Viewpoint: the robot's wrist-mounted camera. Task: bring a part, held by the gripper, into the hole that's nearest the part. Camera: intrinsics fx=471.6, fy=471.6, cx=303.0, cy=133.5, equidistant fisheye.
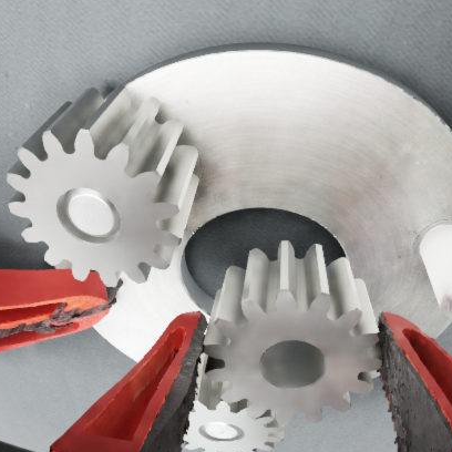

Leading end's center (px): [291, 307]
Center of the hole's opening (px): [264, 277]
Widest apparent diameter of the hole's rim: 169 px
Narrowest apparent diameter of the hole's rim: 122 px
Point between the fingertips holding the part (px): [293, 315]
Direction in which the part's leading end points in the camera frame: [-0.03, -0.21, 0.98]
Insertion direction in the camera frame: [-0.04, -0.44, 0.90]
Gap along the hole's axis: 13 mm
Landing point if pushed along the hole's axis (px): [291, 277]
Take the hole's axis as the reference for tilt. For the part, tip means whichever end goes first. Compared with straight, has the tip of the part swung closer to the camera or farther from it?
farther
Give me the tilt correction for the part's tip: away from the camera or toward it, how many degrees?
Toward the camera, 14°
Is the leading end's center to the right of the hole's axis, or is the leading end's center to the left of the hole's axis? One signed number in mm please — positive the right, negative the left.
8
